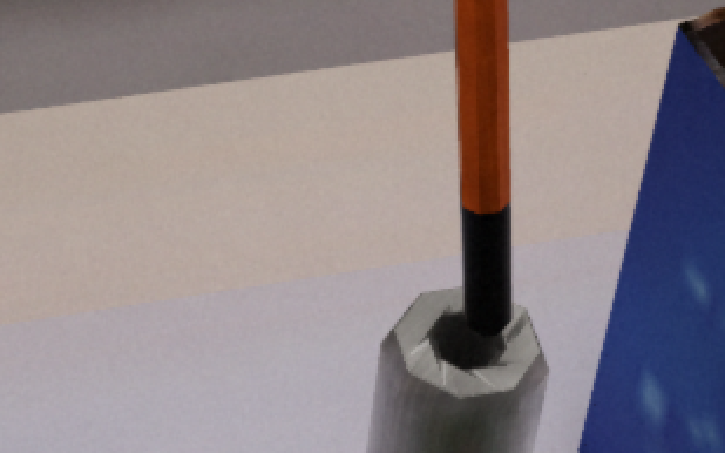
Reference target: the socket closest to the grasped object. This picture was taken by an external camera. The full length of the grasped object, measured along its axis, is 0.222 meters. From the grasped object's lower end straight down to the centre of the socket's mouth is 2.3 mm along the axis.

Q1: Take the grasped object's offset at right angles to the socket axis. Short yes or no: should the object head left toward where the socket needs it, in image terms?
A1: Yes
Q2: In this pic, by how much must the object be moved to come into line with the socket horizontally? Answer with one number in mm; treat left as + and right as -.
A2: +2.7 mm
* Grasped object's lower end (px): (488, 328)
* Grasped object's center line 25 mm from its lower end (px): (485, 209)
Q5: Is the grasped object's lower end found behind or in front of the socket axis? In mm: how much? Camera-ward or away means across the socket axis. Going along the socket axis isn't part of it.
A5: 0.9 mm behind
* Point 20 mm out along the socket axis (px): (482, 252)
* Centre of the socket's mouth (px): (467, 339)
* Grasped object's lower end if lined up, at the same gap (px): (469, 330)
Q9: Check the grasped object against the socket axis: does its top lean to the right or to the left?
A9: Left
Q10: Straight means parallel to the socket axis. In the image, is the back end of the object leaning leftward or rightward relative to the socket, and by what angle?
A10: Leftward, 8°
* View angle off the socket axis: 40°
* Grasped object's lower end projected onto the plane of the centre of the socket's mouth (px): (486, 338)
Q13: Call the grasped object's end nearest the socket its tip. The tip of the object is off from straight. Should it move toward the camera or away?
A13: away
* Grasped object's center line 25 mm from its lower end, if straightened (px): (507, 217)
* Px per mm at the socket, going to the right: 6.6
